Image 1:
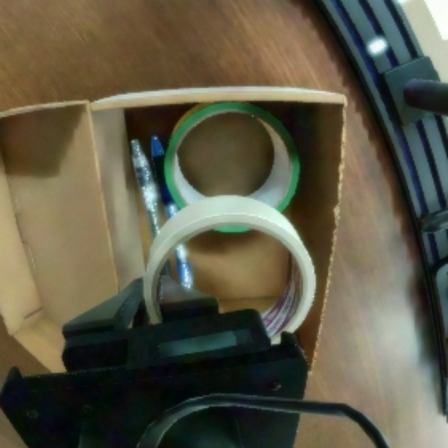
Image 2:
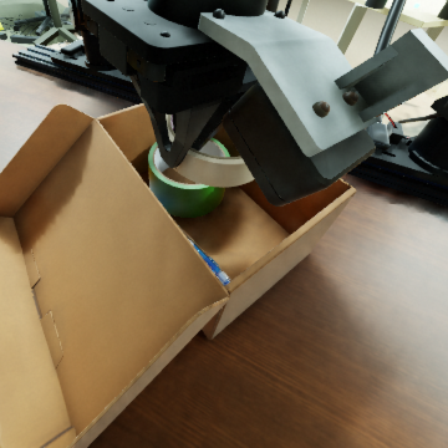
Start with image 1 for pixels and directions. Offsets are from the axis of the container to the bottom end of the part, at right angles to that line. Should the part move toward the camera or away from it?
toward
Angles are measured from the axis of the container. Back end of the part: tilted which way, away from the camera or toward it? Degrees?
Away from the camera, 1.6°
